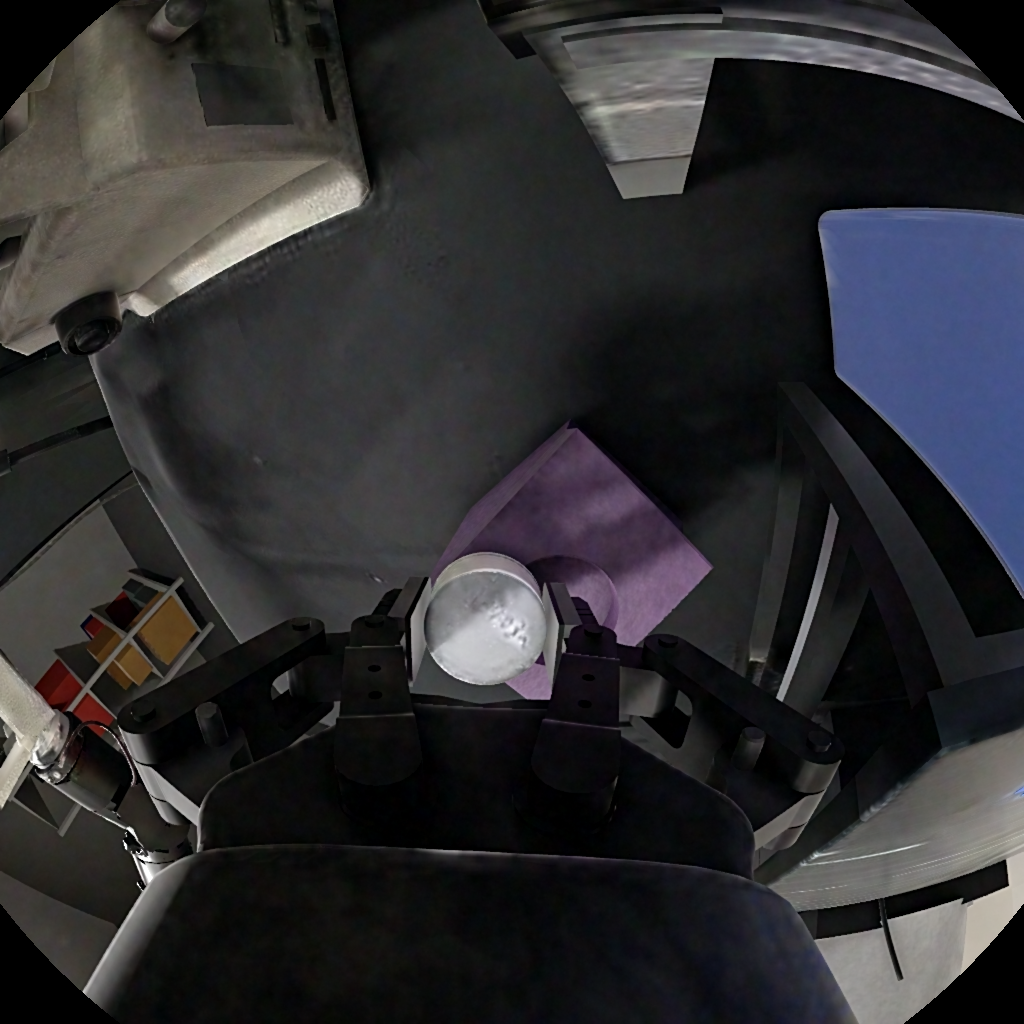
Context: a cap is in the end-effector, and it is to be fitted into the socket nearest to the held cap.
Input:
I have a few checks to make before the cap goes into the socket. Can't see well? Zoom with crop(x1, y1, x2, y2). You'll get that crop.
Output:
crop(300, 360, 700, 760)
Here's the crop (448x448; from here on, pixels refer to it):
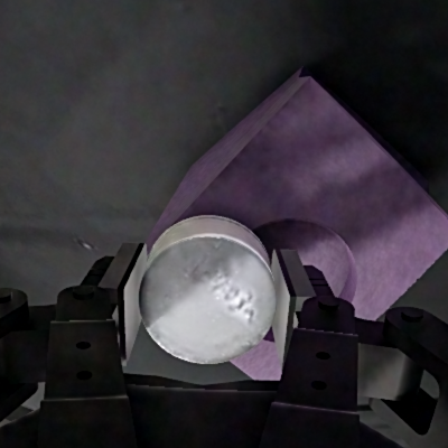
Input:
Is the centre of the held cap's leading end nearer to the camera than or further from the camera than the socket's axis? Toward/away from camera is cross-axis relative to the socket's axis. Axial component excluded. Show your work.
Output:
Leading end at [208, 276], socket at [290, 284]
Gap along the axis ≈ 3.6 mm
Pushed straight in, it lands at [209, 272]
Its miss has a component of 13.8 px nearer to the camera
Scale that way ≈ 2.8 px/mm
Offset = 13.8 / 2.8 = 4.9 mm
=> Nearer
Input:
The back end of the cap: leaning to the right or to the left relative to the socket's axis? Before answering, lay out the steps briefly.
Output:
Leading end at [208, 276]
20 mm back along its center line: [208, 299]
If it were straight, that would be at [203, 303]
The difference has a component of 4.6 px to the right
At about 3.52 px/mm, that's 4.6 / 3.52 = 1.3 mm
Its back end leans asin(1.3 / 20) = 4° that way, so its leading end points to the left
=> Right
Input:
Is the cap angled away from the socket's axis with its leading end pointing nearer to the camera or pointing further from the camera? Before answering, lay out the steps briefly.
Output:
Leading end at [208, 276]
20 mm back along its center line: [208, 299]
If it were straight, that would be at [203, 303]
The difference has a component of 3.8 px nearer to the camera
At about 3.18 px/mm, that's 3.8 / 3.18 = 1.2 mm
Its back end leans asin(1.2 / 20) = 3° that way, so its leading end points further from the camera
=> Further
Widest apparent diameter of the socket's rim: 136 px
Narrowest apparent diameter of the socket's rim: 123 px
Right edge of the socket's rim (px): [357, 280]
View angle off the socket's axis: 24 degrees
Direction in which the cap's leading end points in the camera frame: [-0.05, -0.11, 0.99]
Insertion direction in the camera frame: [0.01, -0.17, 0.99]
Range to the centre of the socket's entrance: 16.6 cm
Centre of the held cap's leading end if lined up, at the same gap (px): [291, 288]
